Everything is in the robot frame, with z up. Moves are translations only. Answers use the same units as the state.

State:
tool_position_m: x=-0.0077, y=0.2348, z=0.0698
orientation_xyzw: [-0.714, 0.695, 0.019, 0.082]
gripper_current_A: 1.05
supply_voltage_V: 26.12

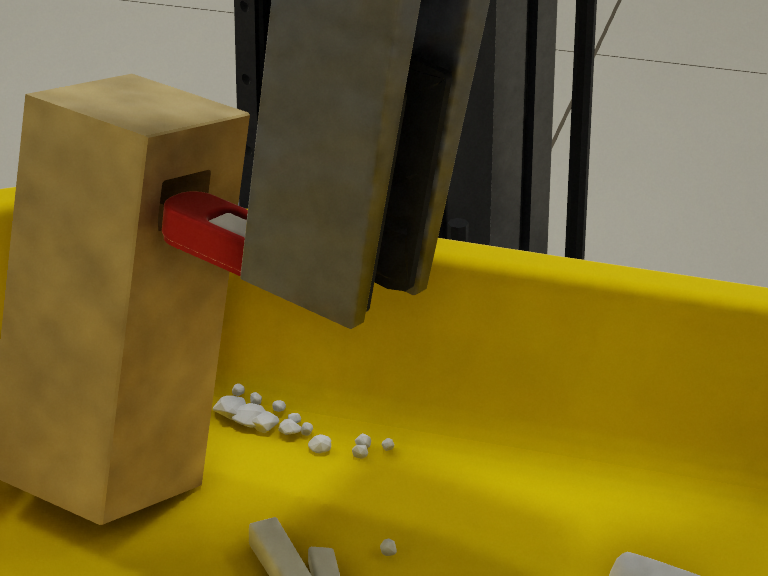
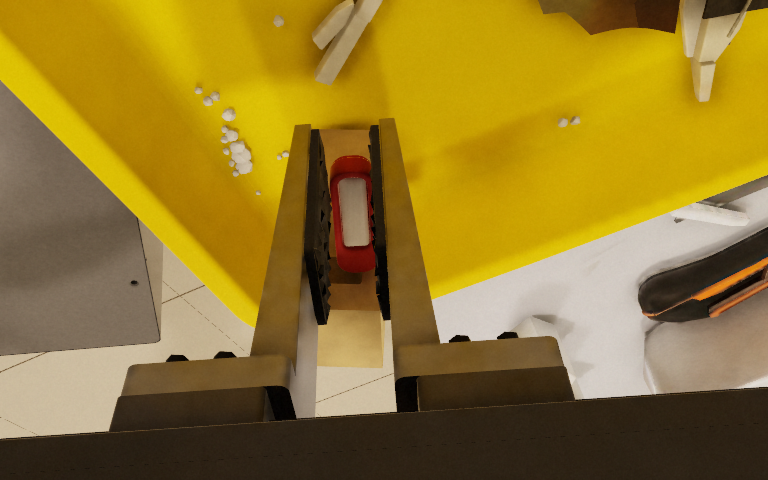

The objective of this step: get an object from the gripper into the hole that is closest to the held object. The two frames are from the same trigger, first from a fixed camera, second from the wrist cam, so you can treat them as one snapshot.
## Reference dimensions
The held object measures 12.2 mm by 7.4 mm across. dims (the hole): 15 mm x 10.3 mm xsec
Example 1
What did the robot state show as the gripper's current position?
x=-0.0077, y=0.2348, z=0.0698

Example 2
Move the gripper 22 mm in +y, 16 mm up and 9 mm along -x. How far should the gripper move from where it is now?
x=-0.0090, y=0.0220, z=0.0160
